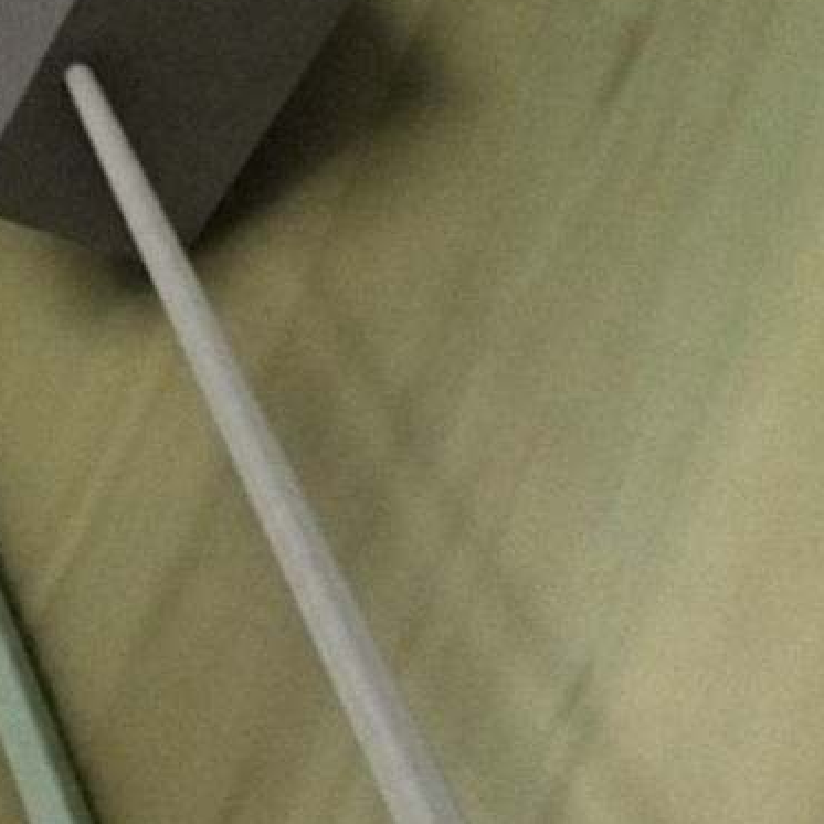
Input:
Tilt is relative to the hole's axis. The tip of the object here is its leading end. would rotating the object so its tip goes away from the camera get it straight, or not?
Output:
no
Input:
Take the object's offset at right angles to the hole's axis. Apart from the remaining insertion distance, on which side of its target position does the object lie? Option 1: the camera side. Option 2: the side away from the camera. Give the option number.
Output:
1
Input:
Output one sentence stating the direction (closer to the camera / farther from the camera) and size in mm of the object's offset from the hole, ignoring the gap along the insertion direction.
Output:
The object is 3.2 mm closer to the camera.
